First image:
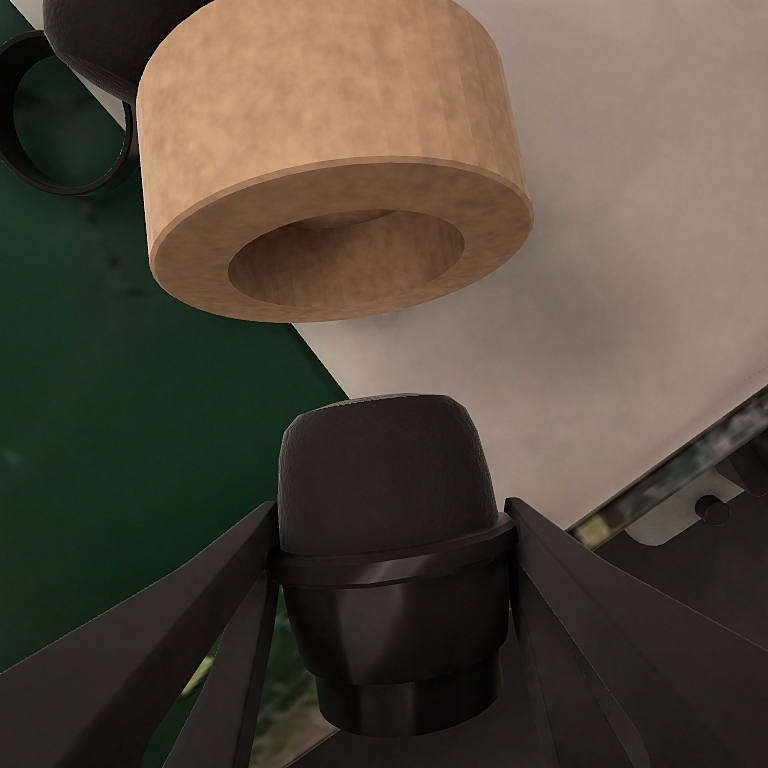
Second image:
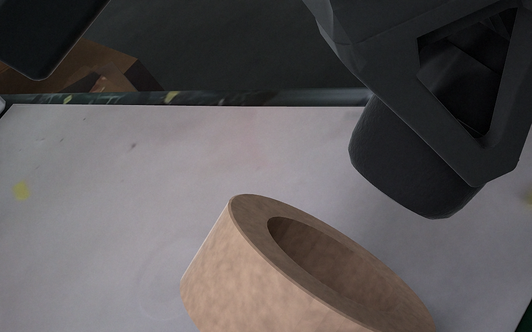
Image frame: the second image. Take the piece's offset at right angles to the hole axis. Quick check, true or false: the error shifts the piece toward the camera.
False
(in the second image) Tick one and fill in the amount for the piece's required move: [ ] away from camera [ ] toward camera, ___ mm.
Toward camera, 3 mm
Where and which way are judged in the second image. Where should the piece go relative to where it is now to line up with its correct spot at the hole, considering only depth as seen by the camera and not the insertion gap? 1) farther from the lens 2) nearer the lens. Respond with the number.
2
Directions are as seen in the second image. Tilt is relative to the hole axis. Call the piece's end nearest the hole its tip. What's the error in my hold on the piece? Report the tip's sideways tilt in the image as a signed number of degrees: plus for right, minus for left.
-2°
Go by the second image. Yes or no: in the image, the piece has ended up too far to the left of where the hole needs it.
No
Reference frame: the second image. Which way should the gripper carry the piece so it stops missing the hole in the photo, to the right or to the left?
It should carry it to the left.
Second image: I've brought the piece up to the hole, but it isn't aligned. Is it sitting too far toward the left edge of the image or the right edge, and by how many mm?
The right edge, 3 mm
